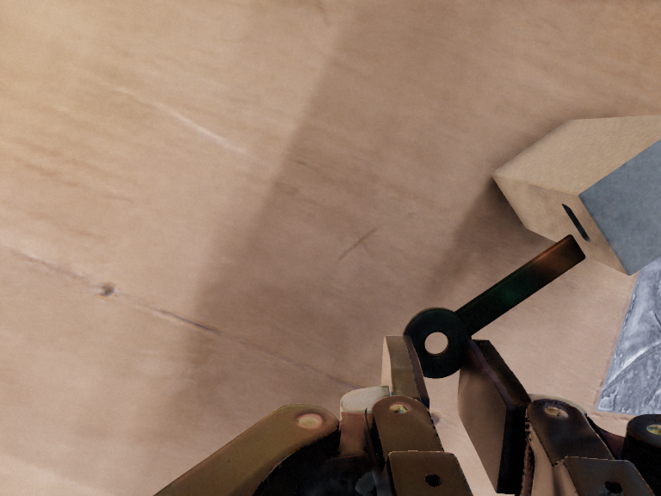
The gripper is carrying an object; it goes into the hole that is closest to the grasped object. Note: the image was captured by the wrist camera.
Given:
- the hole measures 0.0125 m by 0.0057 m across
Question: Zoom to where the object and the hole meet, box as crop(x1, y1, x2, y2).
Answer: crop(451, 130, 661, 340)
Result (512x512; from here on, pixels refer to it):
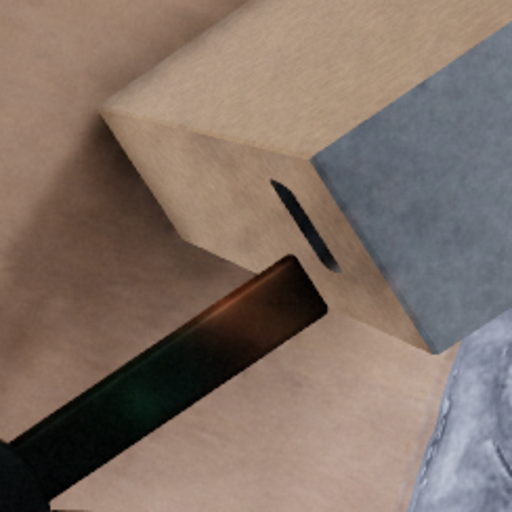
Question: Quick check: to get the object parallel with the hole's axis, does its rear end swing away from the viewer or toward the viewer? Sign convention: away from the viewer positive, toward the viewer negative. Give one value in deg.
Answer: -1
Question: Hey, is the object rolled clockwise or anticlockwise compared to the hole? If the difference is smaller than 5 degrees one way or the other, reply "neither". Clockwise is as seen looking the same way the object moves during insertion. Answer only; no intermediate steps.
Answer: neither
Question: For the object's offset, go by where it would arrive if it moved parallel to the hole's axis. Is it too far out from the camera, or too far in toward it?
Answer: Too far in toward the camera, 2.9 mm.
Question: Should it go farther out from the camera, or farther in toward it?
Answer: Farther out from the camera, 2.9 mm.
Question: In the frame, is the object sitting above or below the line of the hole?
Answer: Below
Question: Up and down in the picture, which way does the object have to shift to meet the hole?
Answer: Up
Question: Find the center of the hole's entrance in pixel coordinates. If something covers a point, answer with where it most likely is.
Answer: x=306, y=226
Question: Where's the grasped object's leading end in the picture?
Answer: x=312, y=281
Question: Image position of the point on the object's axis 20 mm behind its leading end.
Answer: x=156, y=388
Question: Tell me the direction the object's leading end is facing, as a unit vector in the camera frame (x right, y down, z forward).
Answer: [0.80, -0.58, -0.11]
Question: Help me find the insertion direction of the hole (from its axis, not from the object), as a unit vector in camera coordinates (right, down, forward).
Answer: [0.82, -0.57, -0.09]
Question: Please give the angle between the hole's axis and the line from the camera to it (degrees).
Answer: 76
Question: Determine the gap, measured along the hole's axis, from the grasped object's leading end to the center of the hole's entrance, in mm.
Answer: 3.6
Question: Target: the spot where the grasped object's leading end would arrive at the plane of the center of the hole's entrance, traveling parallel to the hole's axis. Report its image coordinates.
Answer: x=341, y=261
